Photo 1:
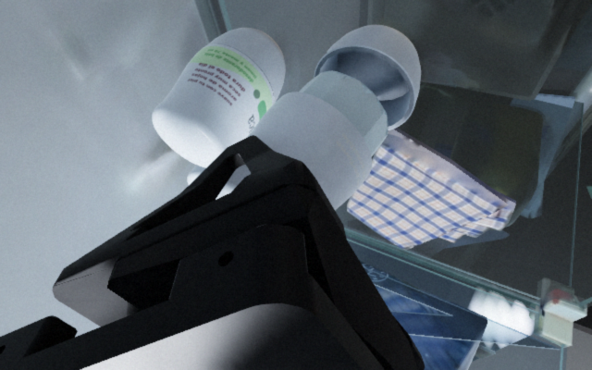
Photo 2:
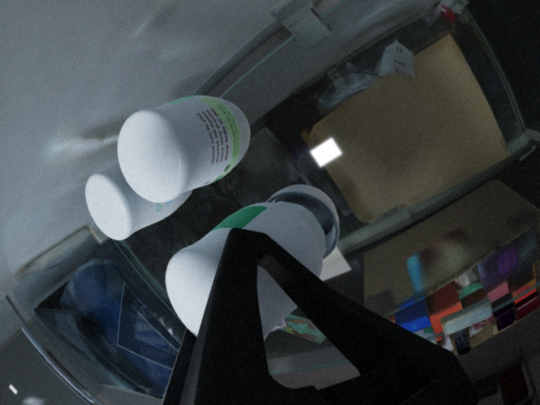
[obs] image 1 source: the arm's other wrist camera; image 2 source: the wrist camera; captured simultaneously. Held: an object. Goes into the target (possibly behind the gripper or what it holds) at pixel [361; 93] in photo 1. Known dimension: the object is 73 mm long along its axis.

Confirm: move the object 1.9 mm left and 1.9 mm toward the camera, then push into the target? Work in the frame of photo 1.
Not yet. That move goes the wrong way. Swing the object's back end 11° right and 7° toward the camera, pivoting on its leading end. Move the object 1.9 mm right and 1.9 mm toward the camera. Then slide it straight in.
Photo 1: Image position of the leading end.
x=347, y=111
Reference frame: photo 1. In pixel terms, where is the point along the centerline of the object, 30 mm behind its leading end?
x=311, y=152
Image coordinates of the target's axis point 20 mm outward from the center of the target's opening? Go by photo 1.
x=346, y=120
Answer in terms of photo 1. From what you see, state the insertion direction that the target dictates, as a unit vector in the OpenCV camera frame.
[0.44, -0.76, 0.47]
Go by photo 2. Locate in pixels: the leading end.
x=288, y=239
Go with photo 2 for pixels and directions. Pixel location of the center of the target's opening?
x=296, y=231
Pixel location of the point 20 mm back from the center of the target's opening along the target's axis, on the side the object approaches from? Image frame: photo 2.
x=288, y=248
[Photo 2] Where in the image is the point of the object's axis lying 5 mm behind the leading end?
x=284, y=242
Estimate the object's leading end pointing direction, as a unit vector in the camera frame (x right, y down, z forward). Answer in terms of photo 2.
[0.46, -0.23, 0.86]
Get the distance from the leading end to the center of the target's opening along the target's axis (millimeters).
13.0 mm
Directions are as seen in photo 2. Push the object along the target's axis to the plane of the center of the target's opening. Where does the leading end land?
x=293, y=228
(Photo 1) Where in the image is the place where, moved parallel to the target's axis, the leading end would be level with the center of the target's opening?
x=357, y=94
